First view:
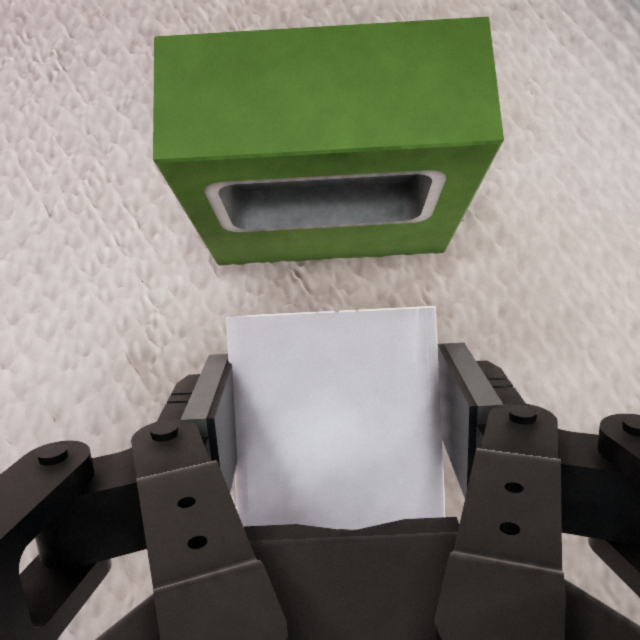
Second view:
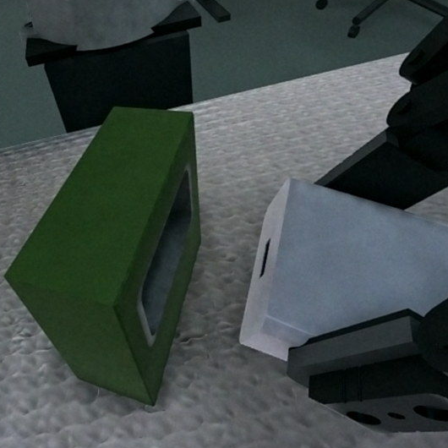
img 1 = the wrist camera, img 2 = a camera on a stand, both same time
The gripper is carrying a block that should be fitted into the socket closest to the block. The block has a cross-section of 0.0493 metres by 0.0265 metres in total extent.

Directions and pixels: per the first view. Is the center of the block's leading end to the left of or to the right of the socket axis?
right
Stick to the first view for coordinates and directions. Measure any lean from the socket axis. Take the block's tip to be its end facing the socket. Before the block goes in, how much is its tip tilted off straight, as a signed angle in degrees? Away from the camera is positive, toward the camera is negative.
-14.0°
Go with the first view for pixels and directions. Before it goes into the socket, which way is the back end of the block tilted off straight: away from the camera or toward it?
The back end is tilted 14.0° away from the camera.
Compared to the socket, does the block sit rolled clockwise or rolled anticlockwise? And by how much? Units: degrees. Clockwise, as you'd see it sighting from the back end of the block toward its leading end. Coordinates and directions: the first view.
anticlockwise, 10.2°
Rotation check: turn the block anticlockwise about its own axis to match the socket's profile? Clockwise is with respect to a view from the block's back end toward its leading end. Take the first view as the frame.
no
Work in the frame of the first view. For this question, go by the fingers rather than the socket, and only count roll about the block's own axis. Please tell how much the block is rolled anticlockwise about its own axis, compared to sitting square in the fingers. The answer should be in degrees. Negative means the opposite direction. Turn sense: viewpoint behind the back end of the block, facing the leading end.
10.4
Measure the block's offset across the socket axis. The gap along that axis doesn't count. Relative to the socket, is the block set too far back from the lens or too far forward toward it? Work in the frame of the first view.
Too far forward toward the lens, 4.1 mm.
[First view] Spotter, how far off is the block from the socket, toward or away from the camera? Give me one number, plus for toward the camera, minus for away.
+4.1 mm
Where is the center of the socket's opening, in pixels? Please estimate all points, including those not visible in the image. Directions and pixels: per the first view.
[325, 204]
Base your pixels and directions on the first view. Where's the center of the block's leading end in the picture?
[334, 311]
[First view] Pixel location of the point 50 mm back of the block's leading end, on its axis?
[344, 512]
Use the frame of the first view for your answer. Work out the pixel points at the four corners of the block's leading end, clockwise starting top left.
[220, 317], [254, 314], [435, 305], [434, 307]
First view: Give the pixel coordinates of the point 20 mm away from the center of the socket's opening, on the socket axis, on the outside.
[329, 277]
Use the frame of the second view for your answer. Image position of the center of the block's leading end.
[264, 257]
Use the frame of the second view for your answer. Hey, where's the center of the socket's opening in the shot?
[171, 248]
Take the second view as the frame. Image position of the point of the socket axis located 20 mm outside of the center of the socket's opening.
[230, 260]
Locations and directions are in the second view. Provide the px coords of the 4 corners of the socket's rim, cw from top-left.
[187, 164], [192, 218], [153, 341], [139, 294]
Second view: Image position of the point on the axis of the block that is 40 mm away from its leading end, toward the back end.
[404, 304]
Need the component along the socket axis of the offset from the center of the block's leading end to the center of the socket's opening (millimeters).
30.1 mm
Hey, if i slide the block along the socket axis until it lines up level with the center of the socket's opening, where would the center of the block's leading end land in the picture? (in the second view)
[170, 239]
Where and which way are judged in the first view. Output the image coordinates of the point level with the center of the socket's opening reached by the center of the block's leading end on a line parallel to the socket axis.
[327, 197]
